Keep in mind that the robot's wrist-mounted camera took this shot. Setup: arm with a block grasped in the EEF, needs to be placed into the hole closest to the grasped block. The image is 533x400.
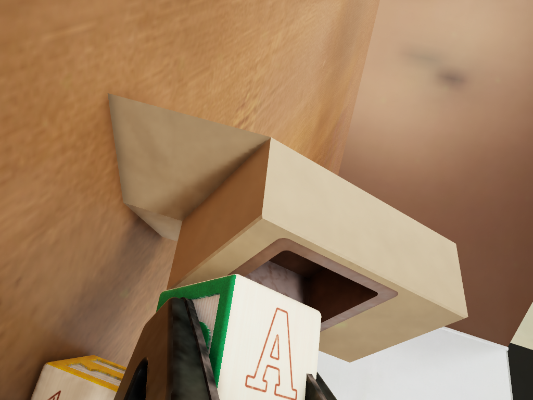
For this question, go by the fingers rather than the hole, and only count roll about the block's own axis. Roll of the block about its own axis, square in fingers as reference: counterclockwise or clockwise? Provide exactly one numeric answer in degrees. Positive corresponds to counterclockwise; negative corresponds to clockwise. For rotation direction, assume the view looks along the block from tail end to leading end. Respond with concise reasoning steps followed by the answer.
Across its leading end, its midline runs from x=194, y=281 to x=281, y=317
Square in the fingers, that would run from x=188, y=282 to x=287, y=316
So it's rolled about 9° clockwise
Final answer: -9

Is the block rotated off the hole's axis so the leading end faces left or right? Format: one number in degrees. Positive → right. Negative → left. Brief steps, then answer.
Leading end at x=240, y=300
20 mm back along its center line: x=227, y=381
If it were straight, that would be at x=230, y=378
The difference has a component of 3.2 px left
At about 4.28 px/mm, that's 3.2 / 4.28 = 0.7 mm
Its tail end leans asin(0.7 / 20) = 2° that way, so its leading end points right
Final answer: +2

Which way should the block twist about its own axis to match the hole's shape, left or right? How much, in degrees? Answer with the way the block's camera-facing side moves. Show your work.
Across its leading end, its midline runs from x=194, y=281 to x=281, y=317
Matched to the hole, that would run from x=188, y=283 to x=288, y=315
So it's rolled about 11° right
Final answer: 11 degrees left

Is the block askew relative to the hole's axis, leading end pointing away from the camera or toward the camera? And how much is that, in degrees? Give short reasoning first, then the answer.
If it were straight, the block would be seen about 63° from end-on
It's seen about 73° from end-on
Its tail end leans 73 - 63 = 10° away from the camera, so its leading end points toward the camera
Final answer: 10 degrees toward

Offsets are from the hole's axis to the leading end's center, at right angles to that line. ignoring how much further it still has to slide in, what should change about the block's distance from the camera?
make it farther

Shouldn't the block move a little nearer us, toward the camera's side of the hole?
No

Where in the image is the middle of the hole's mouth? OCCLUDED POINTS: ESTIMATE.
x=297, y=294

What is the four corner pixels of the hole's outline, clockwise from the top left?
x=218, y=294, x=285, y=248, x=380, y=293, x=306, y=330

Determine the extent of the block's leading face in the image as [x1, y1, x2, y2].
[158, 270, 324, 322]

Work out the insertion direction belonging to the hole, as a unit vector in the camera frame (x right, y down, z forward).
[0.09, -0.78, 0.62]

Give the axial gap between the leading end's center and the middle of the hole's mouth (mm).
7.3

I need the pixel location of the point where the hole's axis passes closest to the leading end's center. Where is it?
x=295, y=318

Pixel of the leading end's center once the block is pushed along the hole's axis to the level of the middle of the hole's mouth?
x=244, y=275
